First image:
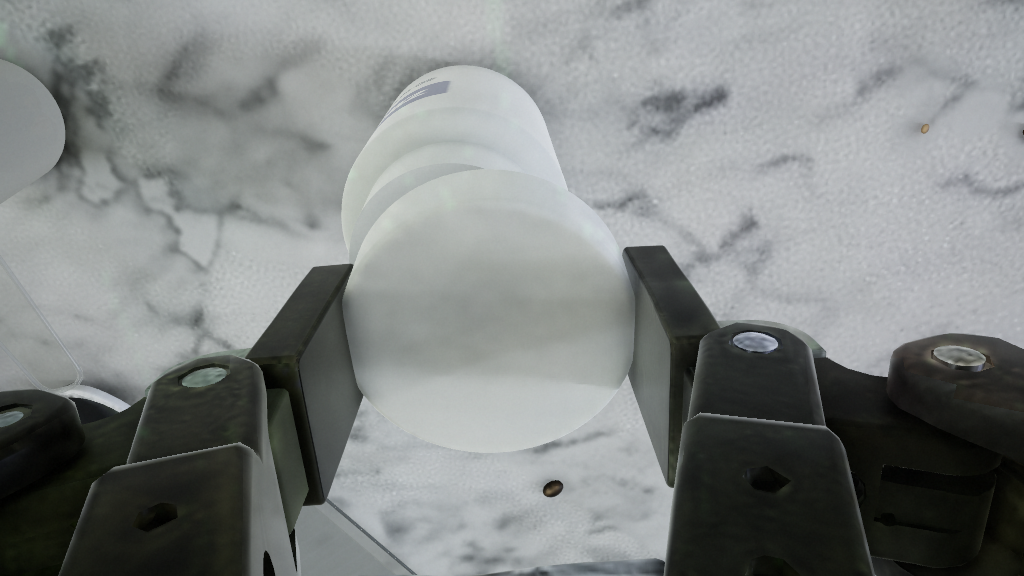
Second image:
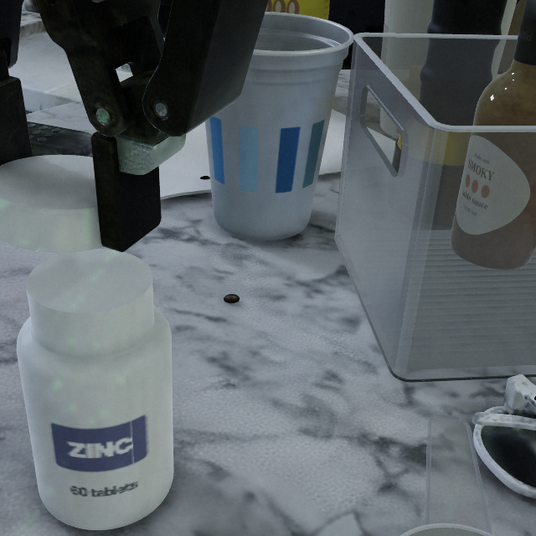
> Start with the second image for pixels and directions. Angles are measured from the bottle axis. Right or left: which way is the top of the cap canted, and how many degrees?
Right, 3 degrees

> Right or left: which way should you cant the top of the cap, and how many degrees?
Left, 3 degrees

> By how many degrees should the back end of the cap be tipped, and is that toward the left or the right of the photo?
3°, toward the left.

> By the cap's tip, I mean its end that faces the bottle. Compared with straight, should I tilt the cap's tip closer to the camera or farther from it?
Farther from the camera.

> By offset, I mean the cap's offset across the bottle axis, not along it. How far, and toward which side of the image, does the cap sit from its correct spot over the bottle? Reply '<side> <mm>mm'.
left 6.4mm

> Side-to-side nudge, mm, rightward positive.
6.4 mm

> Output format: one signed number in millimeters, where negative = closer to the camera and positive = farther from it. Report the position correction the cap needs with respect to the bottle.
-4.0
